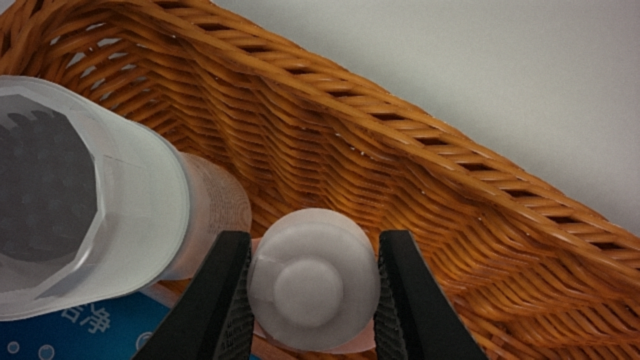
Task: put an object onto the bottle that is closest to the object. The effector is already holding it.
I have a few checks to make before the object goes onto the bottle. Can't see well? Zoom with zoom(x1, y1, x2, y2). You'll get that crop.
zoom(160, 100, 420, 360)
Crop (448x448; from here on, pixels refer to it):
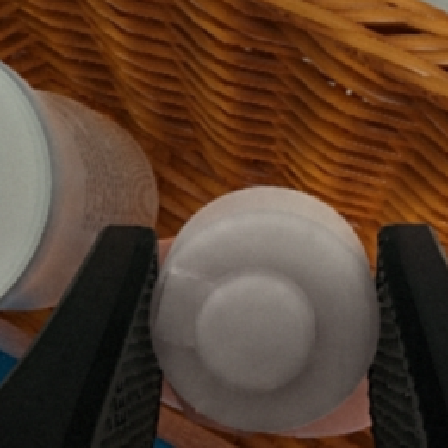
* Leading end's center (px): (267, 285)
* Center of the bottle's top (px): (238, 357)
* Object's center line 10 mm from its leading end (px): (265, 312)
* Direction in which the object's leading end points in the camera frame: [0.02, -0.16, 0.99]
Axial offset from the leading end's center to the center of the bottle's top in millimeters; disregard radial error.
Can't tell exactly from nearly end-on: probably 0 to 14 mm. A look from the side would settle it.
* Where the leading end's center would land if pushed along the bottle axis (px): (269, 282)
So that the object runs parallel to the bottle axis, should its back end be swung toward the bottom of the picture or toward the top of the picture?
Up
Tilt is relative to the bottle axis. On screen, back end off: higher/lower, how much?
Lower, 15°
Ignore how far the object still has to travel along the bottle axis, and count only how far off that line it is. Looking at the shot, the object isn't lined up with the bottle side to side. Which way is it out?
Right
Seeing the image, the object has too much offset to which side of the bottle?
The right
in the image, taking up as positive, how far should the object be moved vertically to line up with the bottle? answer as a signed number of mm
-9.5 mm
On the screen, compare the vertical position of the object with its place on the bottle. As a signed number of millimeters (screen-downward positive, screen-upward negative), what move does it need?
+9.5 mm
